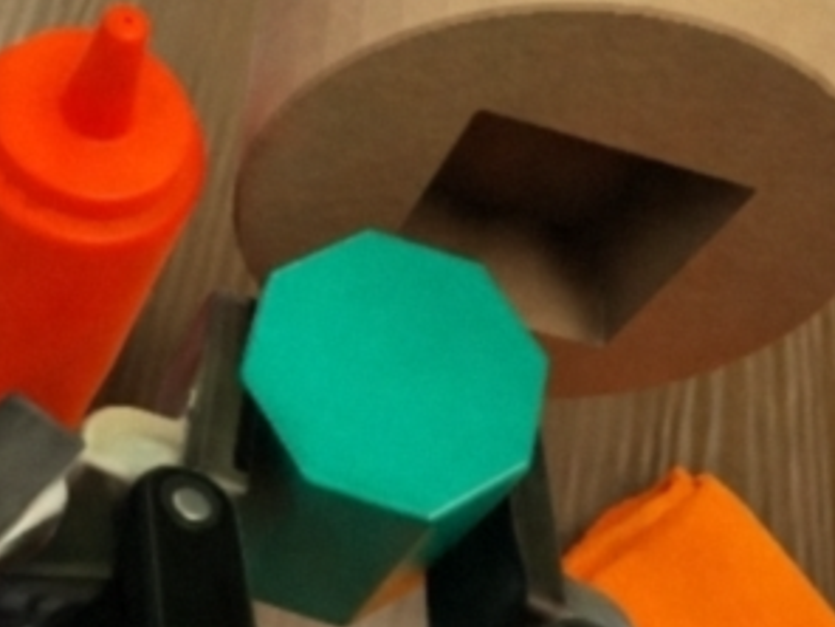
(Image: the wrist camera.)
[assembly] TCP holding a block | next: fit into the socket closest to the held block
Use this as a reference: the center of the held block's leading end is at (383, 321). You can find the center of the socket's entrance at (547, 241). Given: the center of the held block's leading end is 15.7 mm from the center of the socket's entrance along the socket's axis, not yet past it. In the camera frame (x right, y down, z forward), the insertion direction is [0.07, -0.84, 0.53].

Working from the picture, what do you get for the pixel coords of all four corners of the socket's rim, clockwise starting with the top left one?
(478, 107), (759, 189), (603, 347), (361, 286)

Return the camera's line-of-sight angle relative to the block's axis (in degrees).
56°

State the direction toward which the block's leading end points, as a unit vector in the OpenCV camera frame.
[0.19, -0.83, 0.53]

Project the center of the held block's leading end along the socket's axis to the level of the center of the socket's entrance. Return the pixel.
(388, 232)

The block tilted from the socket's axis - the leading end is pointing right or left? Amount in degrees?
Right, 7°

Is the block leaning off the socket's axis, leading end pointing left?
No

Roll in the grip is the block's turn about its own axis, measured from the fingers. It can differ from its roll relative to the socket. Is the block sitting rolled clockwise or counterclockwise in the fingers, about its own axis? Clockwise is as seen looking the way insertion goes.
Counterclockwise

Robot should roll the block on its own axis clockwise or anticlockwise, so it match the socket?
clockwise

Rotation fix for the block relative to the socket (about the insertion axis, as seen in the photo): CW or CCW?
CW

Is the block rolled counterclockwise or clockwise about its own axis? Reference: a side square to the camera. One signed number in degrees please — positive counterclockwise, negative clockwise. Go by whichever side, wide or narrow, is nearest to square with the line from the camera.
-10

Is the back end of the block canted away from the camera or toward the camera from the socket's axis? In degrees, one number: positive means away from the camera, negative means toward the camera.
-1

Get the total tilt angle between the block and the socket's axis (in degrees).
7°
